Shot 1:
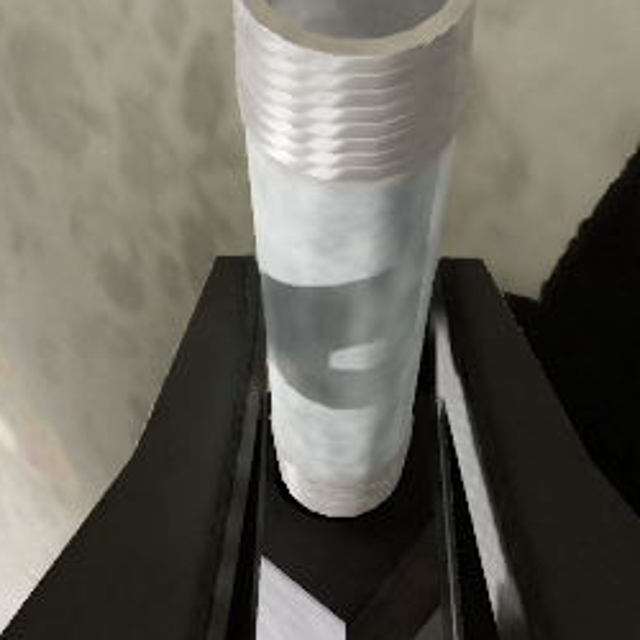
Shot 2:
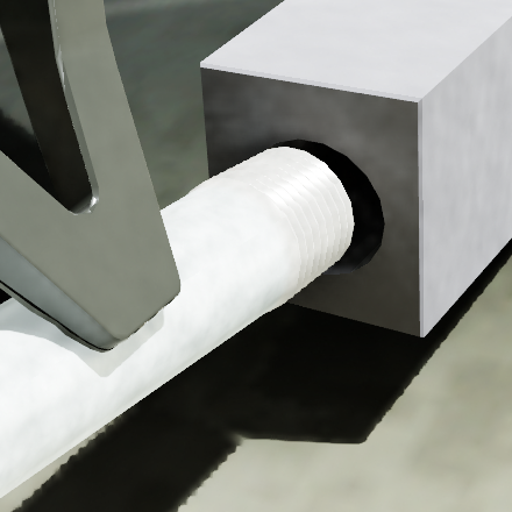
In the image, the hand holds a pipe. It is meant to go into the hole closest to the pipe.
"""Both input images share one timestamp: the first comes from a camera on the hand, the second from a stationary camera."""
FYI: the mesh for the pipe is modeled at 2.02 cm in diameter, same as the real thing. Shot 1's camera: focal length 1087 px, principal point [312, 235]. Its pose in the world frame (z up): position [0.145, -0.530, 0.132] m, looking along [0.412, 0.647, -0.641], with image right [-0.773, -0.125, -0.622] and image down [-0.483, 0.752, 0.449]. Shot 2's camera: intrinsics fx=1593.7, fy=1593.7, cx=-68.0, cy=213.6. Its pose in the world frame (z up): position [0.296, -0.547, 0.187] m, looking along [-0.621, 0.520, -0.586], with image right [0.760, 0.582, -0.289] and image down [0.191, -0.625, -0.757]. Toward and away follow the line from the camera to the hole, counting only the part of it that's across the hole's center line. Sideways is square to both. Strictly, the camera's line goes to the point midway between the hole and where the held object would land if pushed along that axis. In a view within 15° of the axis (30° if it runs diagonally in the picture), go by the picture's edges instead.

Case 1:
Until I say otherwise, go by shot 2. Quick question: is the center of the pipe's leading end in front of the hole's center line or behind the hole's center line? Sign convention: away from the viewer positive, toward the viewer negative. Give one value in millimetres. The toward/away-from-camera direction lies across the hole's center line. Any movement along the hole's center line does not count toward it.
0
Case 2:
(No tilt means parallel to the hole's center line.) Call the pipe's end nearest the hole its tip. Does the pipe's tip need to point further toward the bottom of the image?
No
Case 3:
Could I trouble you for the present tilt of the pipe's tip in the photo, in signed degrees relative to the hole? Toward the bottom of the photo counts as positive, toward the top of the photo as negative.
+6.3°
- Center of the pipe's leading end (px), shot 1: [340, 456]
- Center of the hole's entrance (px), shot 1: [337, 455]
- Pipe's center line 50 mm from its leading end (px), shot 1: [345, 290]
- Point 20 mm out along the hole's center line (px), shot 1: [338, 387]
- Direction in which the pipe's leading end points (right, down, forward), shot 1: [0.01, 0.55, 0.84]
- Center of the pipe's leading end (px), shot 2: [295, 209]
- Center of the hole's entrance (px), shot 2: [313, 208]
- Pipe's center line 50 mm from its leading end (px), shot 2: [72, 352]
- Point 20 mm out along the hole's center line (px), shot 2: [243, 273]
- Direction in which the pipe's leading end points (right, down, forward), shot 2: [0.70, -0.36, 0.62]
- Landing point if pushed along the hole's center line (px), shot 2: [304, 200]
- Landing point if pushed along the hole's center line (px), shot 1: [340, 465]
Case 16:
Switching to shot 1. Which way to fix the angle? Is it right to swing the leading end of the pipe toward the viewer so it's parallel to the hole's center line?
Yes
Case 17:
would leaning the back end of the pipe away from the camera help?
yes
